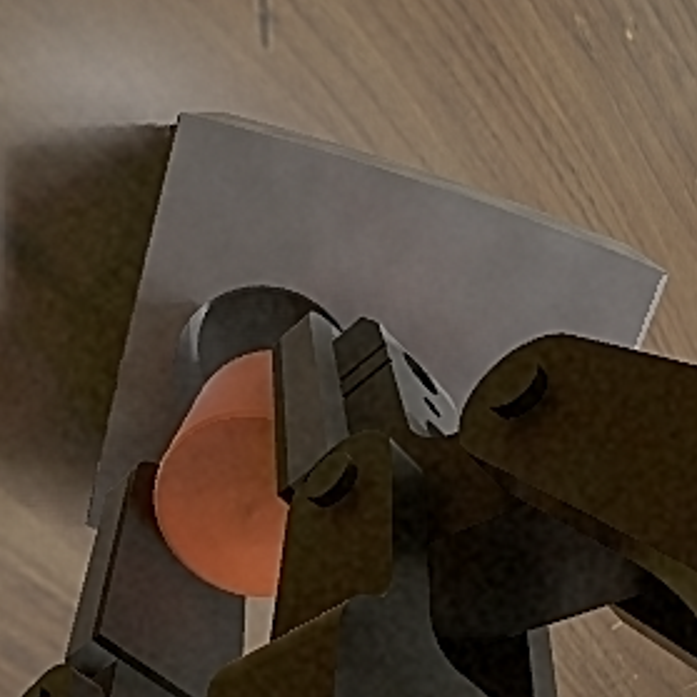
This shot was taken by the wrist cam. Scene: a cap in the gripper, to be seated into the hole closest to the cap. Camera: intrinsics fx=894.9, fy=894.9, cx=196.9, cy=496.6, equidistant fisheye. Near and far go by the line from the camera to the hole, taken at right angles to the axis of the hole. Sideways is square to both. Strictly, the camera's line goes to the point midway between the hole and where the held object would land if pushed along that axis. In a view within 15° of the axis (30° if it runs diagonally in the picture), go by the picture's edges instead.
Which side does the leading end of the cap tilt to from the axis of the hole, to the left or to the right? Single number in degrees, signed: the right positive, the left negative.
-3

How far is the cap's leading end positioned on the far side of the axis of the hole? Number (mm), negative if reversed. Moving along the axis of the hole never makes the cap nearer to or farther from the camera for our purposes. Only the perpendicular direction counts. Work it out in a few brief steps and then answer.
Leading end at [280, 436], hole at [264, 378]
Gap along the axis ≈ 2.9 mm
Pushed straight in, it lands at [283, 430]
Its miss has a component of 35.8 px further from the camera
Scale that way ≈ 6.18 px/mm
Offset = 35.8 / 6.18 = 5.8 mm
So: +5.8

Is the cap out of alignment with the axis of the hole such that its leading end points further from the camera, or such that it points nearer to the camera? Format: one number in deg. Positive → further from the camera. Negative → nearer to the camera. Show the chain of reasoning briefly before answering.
Leading end at [280, 436]
20 mm back along its center line: [259, 495]
If it were straight, that would be at [254, 489]
The difference has a component of 2.9 px further from the camera
At about 6.94 px/mm, that's 2.9 / 6.94 = 0.4 mm
Its rear end leans asin(0.4 / 20) = 1° that way, so its leading end points nearer to the camera
So: -1

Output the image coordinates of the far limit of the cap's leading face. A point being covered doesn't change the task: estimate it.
[240, 506]

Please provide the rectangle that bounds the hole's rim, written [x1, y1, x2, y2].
[173, 285, 358, 466]

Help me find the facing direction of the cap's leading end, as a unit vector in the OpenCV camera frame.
[0.22, -0.44, 0.87]
